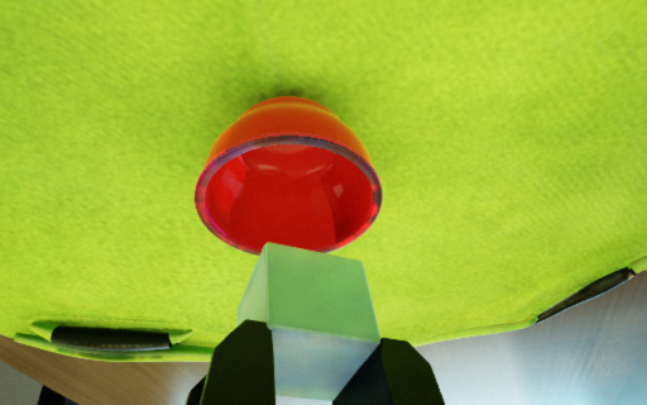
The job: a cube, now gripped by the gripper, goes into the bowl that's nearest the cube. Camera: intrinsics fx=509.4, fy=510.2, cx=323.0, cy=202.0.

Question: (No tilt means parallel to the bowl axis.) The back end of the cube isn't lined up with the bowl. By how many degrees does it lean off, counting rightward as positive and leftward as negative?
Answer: +3°
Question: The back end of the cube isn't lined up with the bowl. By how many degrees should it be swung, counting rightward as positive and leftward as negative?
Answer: -3°
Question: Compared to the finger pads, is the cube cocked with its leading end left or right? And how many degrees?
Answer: 0°
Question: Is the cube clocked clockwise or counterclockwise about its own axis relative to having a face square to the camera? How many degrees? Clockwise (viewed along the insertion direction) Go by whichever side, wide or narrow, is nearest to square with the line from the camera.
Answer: 24° clockwise
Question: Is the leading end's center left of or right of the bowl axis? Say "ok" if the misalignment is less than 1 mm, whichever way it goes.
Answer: right
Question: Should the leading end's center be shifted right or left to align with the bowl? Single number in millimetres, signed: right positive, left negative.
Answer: -1.9
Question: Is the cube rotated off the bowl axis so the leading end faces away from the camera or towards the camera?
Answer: away
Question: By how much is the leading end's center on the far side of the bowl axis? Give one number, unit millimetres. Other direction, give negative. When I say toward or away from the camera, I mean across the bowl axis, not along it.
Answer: 7.0
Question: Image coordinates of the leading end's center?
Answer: (299, 282)
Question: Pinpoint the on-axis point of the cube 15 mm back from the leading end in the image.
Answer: (304, 334)
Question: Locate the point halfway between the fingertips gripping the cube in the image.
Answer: (309, 347)
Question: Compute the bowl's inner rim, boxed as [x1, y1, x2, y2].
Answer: [204, 144, 372, 254]
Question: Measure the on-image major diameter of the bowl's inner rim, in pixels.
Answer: 168
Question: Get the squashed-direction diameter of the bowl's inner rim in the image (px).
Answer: 110
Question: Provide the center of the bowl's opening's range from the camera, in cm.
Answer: 13.0 cm
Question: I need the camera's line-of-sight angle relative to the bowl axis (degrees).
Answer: 50
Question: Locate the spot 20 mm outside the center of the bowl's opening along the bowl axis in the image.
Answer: (290, 273)
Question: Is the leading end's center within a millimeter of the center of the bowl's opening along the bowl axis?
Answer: no
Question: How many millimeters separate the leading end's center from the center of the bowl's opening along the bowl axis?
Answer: 18.2 mm
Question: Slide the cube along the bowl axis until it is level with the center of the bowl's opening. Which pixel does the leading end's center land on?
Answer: (297, 223)
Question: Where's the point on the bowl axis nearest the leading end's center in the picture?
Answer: (290, 266)
